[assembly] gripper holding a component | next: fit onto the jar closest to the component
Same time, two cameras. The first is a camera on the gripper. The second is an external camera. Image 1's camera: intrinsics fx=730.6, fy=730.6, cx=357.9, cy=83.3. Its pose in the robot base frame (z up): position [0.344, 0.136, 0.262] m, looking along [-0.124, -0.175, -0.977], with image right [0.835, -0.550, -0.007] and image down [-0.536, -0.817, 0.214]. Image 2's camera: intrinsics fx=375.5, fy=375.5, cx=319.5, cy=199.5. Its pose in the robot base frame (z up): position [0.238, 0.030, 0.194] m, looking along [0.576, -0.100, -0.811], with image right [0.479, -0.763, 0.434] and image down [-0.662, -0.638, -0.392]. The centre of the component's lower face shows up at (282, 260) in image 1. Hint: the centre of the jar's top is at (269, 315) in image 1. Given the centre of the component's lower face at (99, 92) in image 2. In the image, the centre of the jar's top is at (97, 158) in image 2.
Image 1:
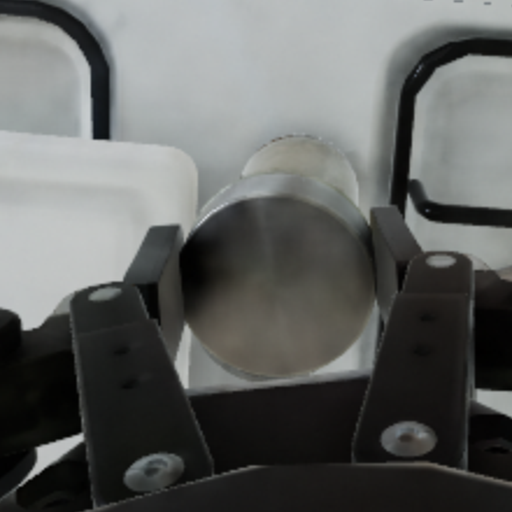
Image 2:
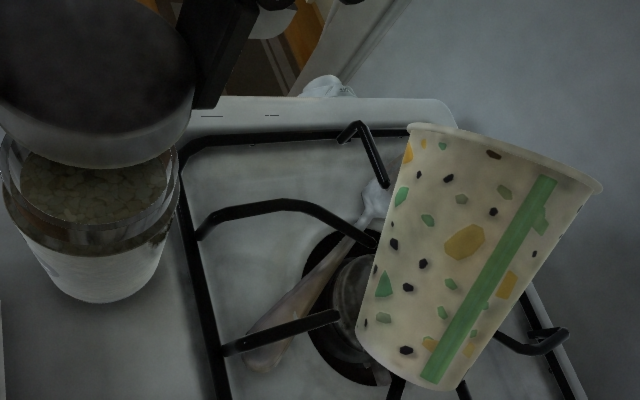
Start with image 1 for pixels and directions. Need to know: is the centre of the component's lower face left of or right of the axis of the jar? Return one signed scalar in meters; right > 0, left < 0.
0.0000

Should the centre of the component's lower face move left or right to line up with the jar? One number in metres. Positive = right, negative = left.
0.0000

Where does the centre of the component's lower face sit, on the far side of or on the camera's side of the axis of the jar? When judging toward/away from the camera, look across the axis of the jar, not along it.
Camera's side

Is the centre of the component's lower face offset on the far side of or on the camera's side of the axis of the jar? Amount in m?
Camera's side, 0.0172 m
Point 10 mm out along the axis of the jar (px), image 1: (263, 338)
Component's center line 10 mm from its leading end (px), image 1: (277, 280)
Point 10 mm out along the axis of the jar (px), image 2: (95, 136)
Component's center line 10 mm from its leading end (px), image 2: (97, 65)
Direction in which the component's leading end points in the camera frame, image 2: [-0.42, 0.40, 0.81]
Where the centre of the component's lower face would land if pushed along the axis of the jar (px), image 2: (100, 101)
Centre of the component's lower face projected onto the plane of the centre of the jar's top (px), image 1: (284, 253)
